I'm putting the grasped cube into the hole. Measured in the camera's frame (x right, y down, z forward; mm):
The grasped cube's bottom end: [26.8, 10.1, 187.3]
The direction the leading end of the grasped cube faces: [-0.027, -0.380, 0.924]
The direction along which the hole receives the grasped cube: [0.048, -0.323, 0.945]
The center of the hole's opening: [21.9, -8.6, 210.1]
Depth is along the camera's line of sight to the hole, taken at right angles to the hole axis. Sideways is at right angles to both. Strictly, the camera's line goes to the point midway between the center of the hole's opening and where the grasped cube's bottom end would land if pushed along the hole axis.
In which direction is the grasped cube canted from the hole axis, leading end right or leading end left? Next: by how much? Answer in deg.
left, 3°
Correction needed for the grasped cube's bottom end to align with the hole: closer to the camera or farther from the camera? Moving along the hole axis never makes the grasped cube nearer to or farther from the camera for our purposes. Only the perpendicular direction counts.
closer
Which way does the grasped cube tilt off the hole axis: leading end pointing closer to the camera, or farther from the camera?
closer
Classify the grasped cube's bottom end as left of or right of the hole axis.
right
